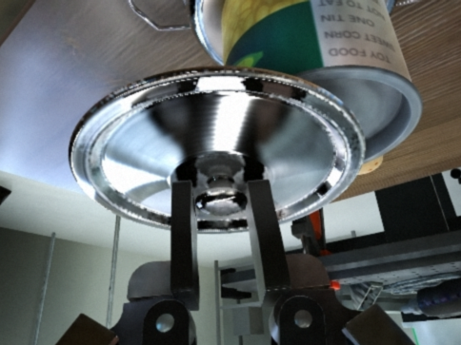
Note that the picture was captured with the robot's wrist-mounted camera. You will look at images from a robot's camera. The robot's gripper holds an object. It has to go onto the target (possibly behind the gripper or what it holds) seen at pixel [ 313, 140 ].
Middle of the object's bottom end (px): (220, 172)
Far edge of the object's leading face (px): (236, 219)
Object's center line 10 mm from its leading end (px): (221, 196)
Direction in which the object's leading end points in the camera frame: [-0.05, -0.86, 0.51]
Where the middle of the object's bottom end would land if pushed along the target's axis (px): (219, 153)
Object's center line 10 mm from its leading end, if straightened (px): (221, 197)

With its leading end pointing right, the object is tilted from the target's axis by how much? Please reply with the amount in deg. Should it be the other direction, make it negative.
-1

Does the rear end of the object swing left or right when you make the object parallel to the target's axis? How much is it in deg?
Left, 1°

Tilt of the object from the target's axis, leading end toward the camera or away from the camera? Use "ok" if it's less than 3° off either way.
Away

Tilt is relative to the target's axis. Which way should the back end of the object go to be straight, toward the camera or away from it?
Away from the camera, by 6°.

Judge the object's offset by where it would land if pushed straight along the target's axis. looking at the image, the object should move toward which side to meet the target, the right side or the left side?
the right side

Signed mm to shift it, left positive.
-34 mm
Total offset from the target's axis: 34 mm
